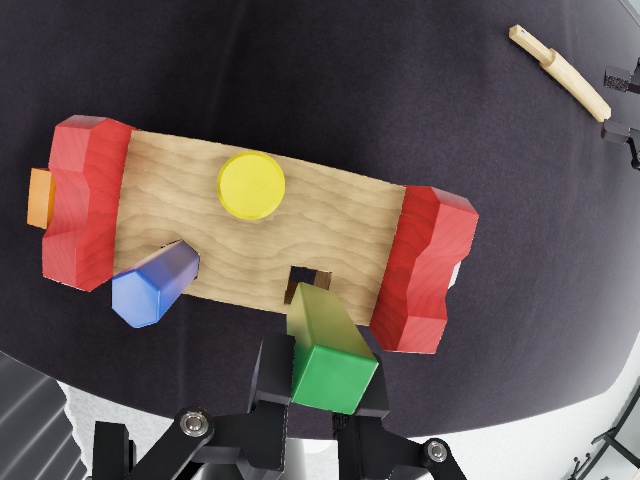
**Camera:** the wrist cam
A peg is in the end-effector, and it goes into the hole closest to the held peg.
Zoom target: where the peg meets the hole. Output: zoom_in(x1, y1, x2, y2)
zoom_in(200, 210, 410, 420)
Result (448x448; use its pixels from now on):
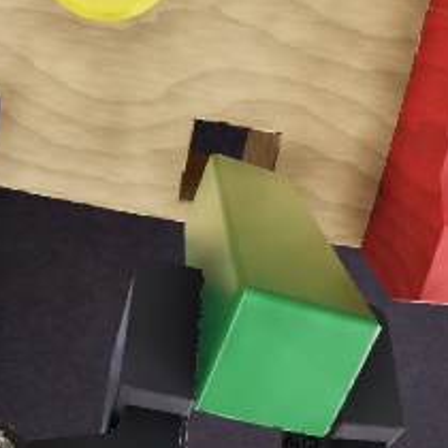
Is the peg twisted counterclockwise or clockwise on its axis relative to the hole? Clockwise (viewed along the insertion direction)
clockwise
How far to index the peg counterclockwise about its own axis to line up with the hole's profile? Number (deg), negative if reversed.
8
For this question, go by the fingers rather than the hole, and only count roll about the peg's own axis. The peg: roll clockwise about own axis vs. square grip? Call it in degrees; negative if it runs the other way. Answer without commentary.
5
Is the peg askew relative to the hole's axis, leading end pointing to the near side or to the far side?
far side
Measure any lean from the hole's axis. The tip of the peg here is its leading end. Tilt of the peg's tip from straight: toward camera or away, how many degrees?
Away, 5°
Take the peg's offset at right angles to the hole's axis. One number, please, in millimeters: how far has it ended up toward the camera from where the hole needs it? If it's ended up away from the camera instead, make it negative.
-5 mm
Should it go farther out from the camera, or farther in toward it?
Farther in toward the camera, 5 mm.
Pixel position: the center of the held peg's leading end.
[237, 203]
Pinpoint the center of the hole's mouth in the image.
[229, 167]
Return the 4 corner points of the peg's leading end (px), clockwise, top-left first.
[211, 149], [293, 177], [262, 253], [182, 228]
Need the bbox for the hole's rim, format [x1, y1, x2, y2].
[178, 118, 281, 213]
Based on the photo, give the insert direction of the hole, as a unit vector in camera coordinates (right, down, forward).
[-0.14, -0.18, 0.97]
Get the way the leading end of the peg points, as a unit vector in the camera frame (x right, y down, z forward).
[-0.11, -0.10, 0.99]
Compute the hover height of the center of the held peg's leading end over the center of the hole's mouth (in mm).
5
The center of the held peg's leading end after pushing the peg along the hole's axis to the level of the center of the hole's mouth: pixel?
[234, 192]
